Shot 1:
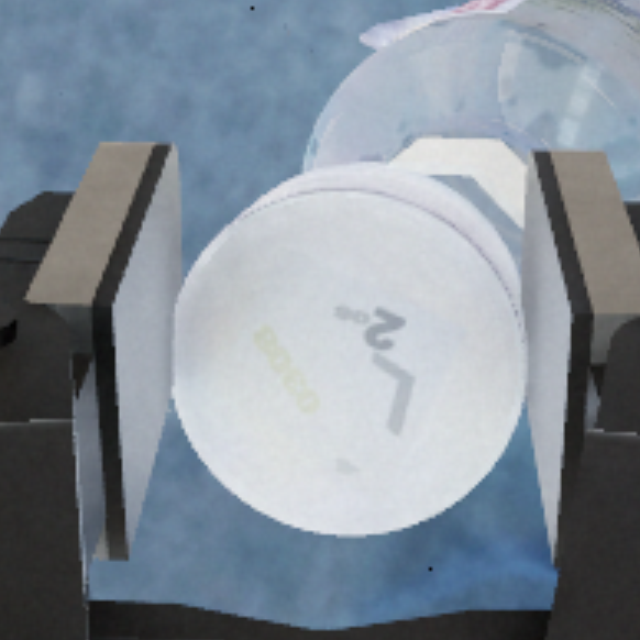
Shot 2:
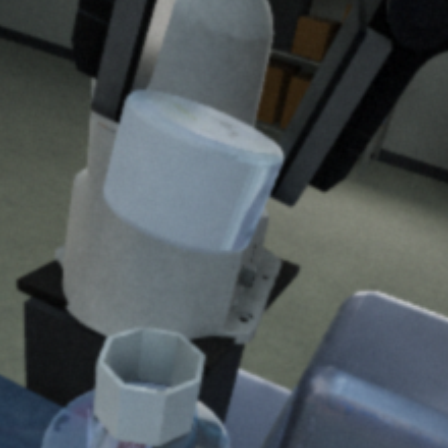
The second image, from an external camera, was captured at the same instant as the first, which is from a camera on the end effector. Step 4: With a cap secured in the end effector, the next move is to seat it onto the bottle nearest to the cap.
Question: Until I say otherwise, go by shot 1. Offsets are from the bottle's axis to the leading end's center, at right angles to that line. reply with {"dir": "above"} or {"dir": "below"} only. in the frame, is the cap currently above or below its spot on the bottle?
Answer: {"dir": "above"}

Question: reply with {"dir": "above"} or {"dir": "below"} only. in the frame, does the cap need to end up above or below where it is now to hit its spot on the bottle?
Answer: {"dir": "below"}

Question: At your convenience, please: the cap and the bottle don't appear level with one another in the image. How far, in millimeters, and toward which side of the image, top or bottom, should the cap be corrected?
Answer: Toward the bottom, 2.6 mm

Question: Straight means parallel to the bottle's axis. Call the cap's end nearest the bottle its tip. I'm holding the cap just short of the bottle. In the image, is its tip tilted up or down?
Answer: Down

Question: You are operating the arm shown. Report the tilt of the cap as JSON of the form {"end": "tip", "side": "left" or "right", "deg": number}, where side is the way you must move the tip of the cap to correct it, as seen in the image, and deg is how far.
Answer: {"end": "tip", "side": "right", "deg": 9}

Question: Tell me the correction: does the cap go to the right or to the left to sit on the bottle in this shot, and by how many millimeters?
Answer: To the left, 0.9 millimeters

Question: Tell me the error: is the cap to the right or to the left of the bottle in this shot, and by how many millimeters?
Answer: To the right, 0.9 millimeters

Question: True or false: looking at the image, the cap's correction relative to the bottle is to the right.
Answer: False
